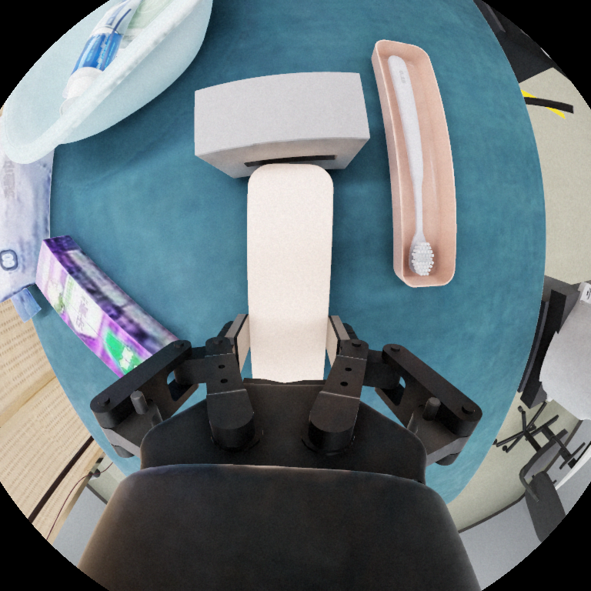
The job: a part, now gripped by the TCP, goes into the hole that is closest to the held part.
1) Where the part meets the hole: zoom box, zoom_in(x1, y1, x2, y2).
zoom_in(90, 90, 420, 420)
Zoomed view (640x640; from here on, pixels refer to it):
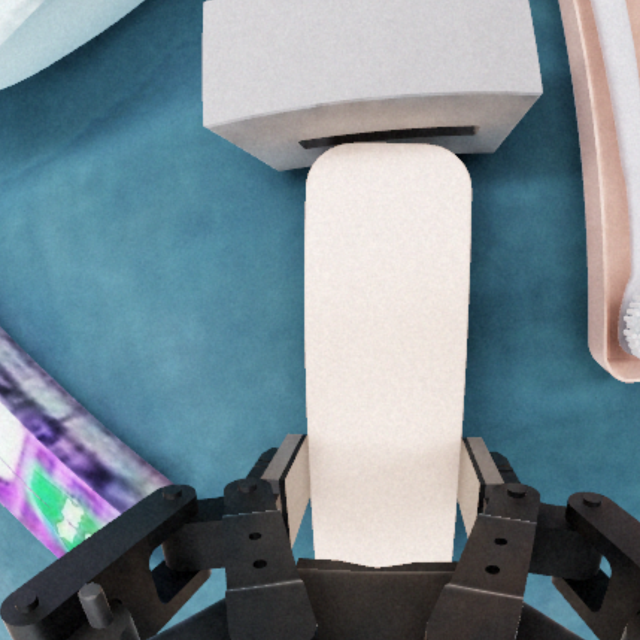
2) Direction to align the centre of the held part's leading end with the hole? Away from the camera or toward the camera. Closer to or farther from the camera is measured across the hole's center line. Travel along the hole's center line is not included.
Toward
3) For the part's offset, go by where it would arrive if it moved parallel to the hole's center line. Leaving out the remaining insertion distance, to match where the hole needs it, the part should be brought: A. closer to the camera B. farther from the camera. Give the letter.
A
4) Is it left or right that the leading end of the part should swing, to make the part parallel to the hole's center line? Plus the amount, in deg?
5° left
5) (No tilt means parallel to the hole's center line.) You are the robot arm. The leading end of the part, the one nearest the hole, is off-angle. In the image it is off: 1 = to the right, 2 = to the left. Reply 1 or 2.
1
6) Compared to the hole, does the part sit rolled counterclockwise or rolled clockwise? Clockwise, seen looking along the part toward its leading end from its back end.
Clockwise
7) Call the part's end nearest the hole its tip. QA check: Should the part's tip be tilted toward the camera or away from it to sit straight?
The tip should be tilted 2° toward the camera.
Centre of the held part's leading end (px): (389, 145)
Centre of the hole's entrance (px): (389, 135)
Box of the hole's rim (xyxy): [296, 125, 481, 149]
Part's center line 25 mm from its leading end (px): (387, 222)
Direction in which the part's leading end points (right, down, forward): [0.02, -0.96, -0.26]
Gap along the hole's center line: 2.5 mm
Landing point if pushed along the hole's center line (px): (388, 137)
